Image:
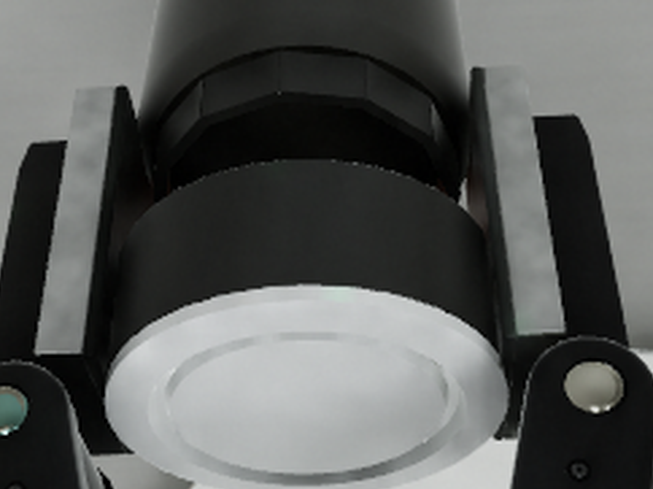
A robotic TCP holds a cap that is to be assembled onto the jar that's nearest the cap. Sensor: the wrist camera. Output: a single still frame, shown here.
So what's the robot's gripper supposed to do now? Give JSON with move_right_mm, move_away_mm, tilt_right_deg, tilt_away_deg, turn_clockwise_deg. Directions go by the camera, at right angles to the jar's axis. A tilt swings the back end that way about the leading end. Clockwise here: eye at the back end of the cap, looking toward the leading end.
{"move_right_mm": -0.1, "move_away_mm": -1.8, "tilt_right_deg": -1, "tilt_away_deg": -7, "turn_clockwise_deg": 0}

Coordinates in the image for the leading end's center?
(306, 279)

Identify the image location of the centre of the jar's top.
(305, 210)

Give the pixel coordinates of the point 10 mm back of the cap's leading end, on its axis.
(306, 357)

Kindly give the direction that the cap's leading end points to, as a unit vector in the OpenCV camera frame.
[-0.02, -0.79, 0.62]

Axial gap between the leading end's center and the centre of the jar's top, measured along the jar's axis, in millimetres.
8.9 mm

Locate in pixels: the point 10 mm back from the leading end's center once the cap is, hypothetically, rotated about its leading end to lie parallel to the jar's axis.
(305, 351)

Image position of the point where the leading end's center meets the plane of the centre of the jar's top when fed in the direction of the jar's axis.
(306, 221)
